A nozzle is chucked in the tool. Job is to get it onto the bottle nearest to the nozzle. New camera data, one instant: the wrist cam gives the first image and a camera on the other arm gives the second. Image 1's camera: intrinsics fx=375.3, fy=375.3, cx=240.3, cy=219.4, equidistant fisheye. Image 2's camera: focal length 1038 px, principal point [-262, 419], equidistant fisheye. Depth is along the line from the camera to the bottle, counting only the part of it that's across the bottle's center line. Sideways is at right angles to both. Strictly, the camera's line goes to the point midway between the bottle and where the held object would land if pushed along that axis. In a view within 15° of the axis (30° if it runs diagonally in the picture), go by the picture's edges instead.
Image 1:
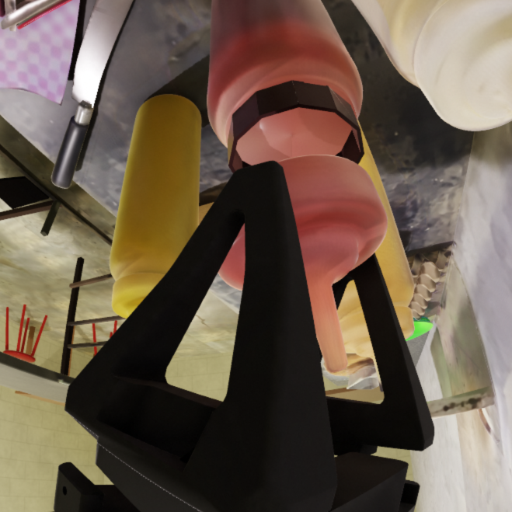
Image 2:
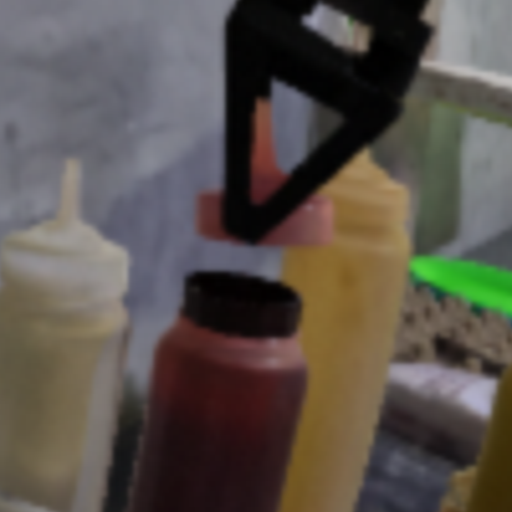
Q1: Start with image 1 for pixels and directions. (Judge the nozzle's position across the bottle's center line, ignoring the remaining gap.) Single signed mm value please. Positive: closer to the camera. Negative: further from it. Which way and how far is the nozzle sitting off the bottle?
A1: -2.3
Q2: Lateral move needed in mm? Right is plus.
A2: 5.4 mm
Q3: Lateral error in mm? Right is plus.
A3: -5.4 mm
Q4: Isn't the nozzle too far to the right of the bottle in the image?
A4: No
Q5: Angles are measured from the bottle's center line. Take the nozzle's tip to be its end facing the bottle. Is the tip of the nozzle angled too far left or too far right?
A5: Too far left
